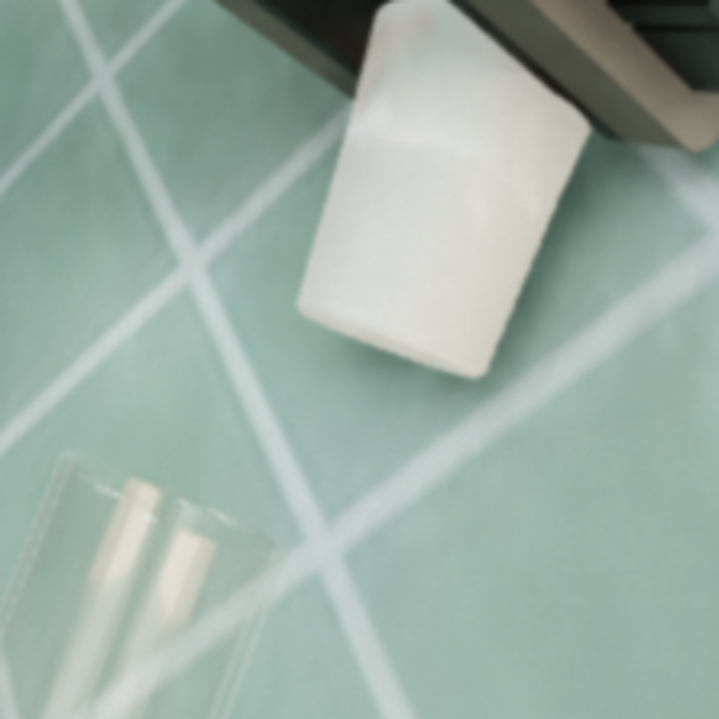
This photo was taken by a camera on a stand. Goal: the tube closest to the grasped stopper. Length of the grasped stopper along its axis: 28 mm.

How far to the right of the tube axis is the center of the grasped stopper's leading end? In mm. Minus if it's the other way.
+11.4
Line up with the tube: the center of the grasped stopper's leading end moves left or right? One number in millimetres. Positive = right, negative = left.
-11.4
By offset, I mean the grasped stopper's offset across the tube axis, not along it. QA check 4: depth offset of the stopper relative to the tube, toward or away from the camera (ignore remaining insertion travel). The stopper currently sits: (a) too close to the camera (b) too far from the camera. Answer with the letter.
b
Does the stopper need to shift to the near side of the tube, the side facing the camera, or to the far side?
near
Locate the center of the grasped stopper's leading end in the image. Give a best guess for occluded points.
(385, 345)
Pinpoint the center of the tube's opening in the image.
(173, 501)
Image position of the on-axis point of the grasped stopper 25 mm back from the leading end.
(481, 73)
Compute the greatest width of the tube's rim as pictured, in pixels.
225 px
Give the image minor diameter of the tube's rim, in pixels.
25 px
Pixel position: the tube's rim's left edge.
(72, 455)
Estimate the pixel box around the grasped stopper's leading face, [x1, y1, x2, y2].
[293, 310, 483, 381]
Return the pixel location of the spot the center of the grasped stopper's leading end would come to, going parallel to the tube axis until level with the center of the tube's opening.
(306, 556)
